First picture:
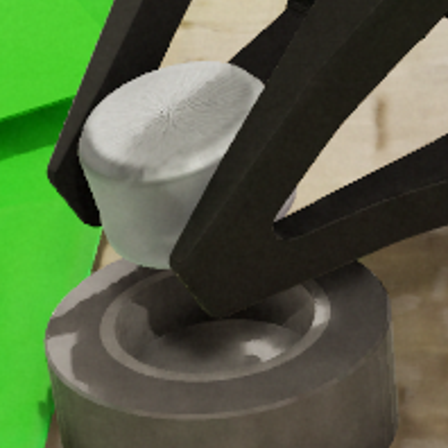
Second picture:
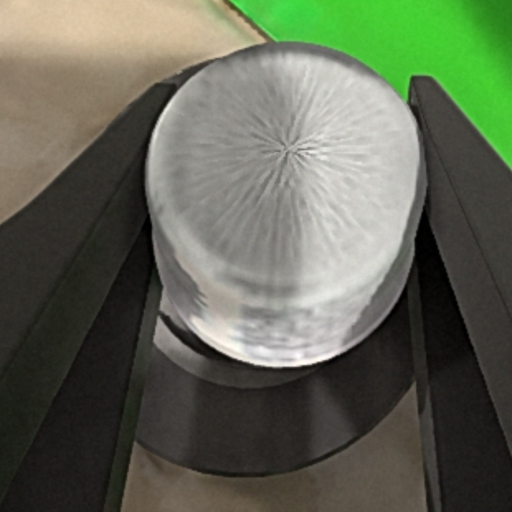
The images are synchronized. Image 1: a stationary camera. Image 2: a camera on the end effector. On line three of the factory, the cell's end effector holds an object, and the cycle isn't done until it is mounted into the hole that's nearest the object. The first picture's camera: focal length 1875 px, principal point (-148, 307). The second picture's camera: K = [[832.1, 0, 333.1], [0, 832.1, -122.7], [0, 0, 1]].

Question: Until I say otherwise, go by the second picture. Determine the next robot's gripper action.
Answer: Swing the object's top 12° down in the image, pivoting on its lower end. Shift the object 3.9 mm left and 2.7 mm up in the image. Then slide it straight in.
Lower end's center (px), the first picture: (199, 204)
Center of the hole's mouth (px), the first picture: (213, 317)
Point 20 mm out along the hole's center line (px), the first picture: (199, 210)
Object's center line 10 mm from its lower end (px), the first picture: (182, 155)
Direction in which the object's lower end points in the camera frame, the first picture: [0.37, 0.74, 0.55]
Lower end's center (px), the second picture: (285, 224)
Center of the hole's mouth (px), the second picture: (256, 235)
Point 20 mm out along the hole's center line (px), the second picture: (254, 197)
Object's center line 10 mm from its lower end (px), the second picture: (286, 184)
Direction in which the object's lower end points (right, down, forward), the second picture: [-0.05, 0.73, 0.68]
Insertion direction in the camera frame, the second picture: [-0.06, 0.58, 0.81]
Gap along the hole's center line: 18.5 mm
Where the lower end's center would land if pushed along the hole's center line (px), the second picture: (283, 256)
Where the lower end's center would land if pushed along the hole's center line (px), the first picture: (212, 302)
